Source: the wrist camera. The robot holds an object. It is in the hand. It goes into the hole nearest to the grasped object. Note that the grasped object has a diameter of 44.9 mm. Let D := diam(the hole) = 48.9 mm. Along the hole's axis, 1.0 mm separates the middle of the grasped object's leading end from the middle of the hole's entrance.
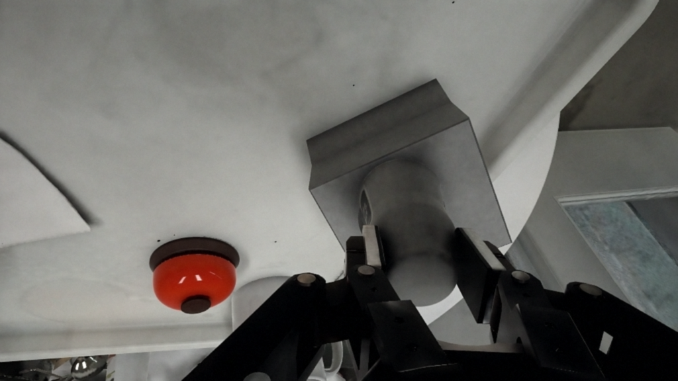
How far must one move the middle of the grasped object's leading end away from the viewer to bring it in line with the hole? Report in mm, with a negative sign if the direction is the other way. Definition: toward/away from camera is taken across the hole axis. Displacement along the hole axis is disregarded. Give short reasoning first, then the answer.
Leading end at [400, 196], hole at [401, 217]
Gap along the axis ≈ 1.0 mm
Pushed straight in, it lands at [399, 196]
Its miss has a component of 21.0 px toward the viewer
Scale that way ≈ 1.58 px/mm
Offset = 21.0 / 1.58 = 13.3 mm
Answer: 13.3
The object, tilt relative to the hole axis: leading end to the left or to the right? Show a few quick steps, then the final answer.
Leading end at [400, 196]
50 mm back along its center line: [414, 251]
If it were straight, that would be at [417, 249]
The difference has a component of 3.4 px to the left
At about 2.36 px/mm, that's 3.4 / 2.36 = 1.4 mm
Its back end leans asin(1.4 / 50) = 2° that way, so its leading end points to the right
Answer: right
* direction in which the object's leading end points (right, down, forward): [0.02, -0.45, 0.89]
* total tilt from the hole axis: 2°
